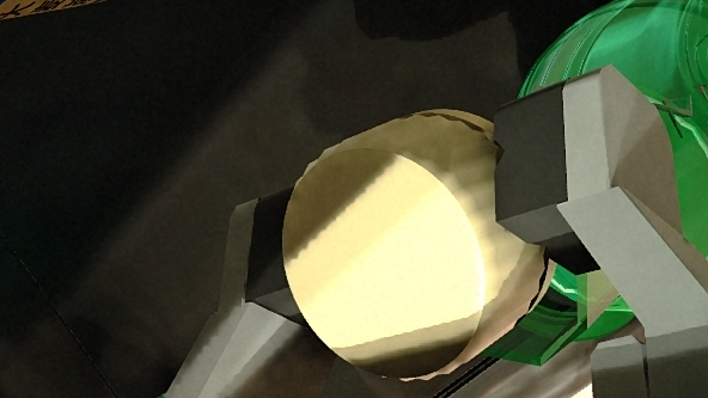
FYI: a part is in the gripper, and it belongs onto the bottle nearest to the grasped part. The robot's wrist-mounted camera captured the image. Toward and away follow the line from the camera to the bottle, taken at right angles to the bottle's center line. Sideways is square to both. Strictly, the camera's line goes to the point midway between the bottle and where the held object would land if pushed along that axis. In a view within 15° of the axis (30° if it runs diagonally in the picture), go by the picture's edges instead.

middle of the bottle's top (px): (506, 282)
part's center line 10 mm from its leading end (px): (413, 244)
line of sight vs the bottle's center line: 33°
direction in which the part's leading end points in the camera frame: [0.51, -0.20, 0.84]

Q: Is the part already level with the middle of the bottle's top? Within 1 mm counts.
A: no
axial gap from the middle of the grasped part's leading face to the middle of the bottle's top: 9.8 mm
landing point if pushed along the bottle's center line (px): (484, 201)
